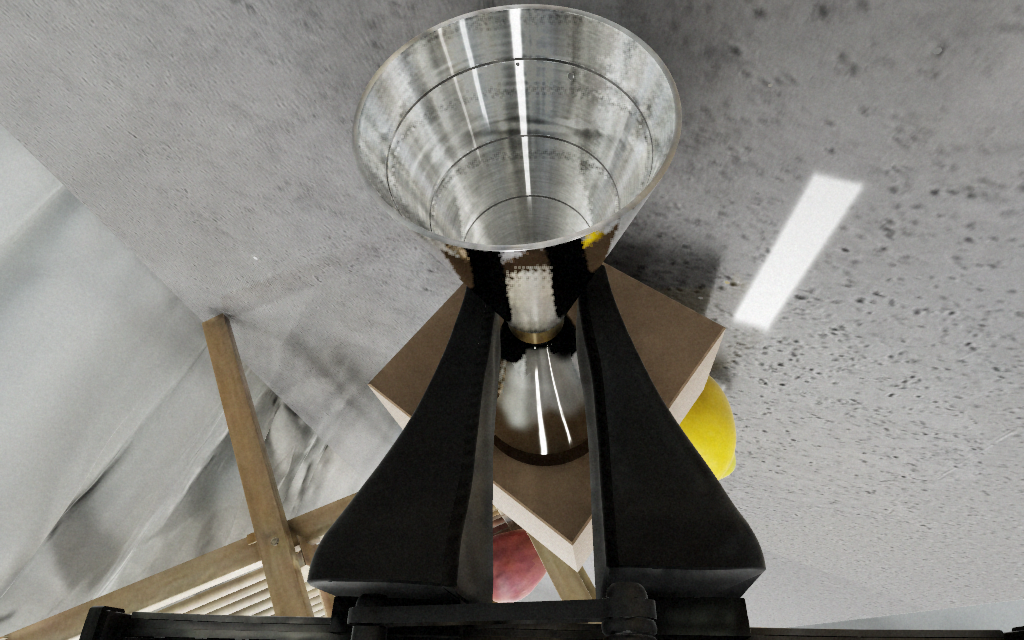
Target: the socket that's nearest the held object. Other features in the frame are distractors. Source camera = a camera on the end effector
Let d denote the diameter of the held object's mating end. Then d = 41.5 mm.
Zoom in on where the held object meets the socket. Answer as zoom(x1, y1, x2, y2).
zoom(250, 0, 870, 620)
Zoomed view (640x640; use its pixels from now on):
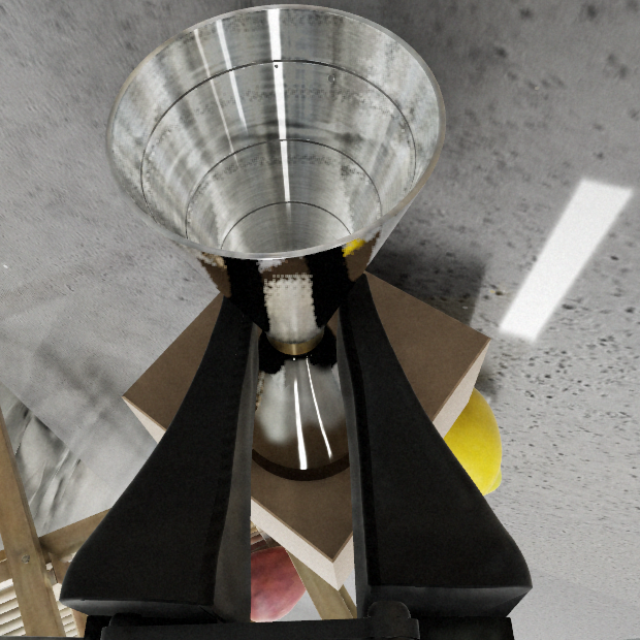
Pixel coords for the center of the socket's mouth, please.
(305, 411)
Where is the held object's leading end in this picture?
(303, 400)
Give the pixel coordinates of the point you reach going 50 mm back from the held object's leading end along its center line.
(294, 324)
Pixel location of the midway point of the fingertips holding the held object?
(295, 295)
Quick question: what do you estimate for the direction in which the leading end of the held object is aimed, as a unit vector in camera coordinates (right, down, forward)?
[0.09, 0.45, 0.89]
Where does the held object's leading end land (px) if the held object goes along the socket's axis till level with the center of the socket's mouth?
(303, 404)
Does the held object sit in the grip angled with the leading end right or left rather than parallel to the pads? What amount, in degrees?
0°
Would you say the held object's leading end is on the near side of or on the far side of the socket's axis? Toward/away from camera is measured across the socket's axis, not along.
Far side
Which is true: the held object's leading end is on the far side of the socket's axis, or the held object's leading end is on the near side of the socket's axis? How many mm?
Far side, 2 mm
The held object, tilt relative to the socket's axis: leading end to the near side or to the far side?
Far side
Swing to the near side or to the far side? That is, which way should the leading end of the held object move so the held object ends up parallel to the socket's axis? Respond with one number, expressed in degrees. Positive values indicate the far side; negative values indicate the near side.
-4
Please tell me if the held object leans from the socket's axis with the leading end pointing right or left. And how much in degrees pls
Left, 2°
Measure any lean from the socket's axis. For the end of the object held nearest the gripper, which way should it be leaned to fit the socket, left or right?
left
